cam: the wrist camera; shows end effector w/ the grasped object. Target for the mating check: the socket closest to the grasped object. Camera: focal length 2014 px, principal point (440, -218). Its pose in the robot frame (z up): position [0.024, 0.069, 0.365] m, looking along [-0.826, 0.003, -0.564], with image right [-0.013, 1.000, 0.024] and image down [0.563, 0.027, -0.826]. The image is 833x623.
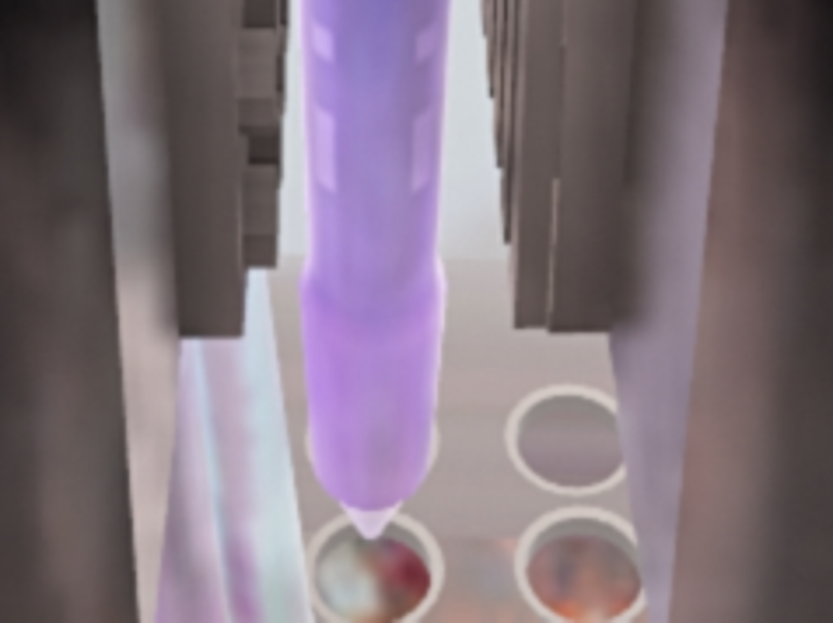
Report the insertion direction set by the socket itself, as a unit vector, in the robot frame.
[0.00, 0.00, -1.00]
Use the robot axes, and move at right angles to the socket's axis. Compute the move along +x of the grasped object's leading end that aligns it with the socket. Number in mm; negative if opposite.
-3.1
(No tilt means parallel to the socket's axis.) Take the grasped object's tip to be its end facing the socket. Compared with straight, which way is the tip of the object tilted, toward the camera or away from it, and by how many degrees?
Away from the camera, 11°
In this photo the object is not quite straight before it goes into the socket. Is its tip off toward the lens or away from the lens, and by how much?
Away from the lens, 11°
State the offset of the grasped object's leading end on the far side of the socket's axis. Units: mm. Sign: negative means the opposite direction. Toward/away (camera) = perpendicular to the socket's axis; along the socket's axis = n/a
-3.1
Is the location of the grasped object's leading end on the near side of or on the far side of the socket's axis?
Near side
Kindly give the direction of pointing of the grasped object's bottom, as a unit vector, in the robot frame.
[-0.19, -0.01, -0.98]
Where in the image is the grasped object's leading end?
(370, 533)
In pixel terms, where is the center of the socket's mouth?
(372, 569)
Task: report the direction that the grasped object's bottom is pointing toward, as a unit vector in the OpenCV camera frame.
[-0.03, 0.70, 0.71]
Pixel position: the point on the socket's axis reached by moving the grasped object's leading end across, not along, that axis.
(373, 503)
